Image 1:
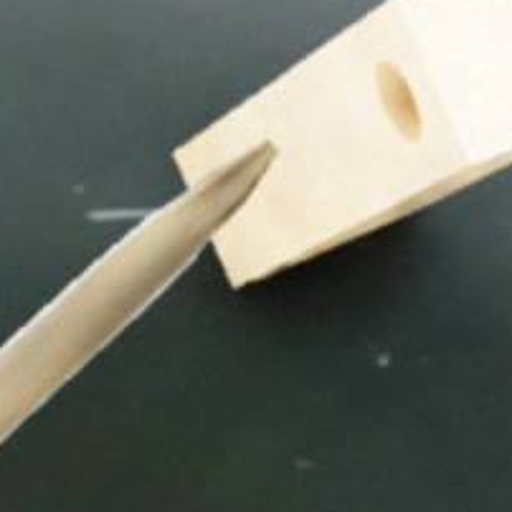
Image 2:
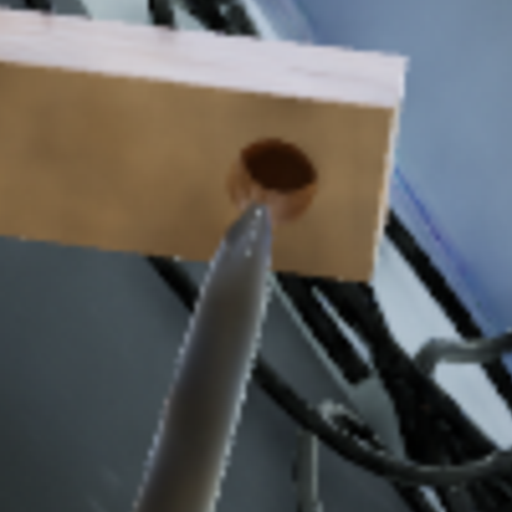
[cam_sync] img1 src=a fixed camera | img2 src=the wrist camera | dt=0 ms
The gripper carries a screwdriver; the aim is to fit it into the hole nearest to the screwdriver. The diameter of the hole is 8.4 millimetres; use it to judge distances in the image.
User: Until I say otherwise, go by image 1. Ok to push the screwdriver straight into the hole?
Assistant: Not yet. Swing the screwdriver's rear end 19 degrees up in the image, pivoting on its leading end. Then guide it straight in.
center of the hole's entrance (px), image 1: (398, 101)
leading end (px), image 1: (273, 144)
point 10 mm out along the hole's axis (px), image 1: (303, 141)
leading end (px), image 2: (258, 207)
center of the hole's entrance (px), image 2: (271, 183)
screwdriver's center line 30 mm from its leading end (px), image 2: (203, 401)
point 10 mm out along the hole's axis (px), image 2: (262, 208)
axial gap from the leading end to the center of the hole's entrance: 12.7 mm
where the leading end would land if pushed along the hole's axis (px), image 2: (271, 175)
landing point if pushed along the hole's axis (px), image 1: (394, 94)
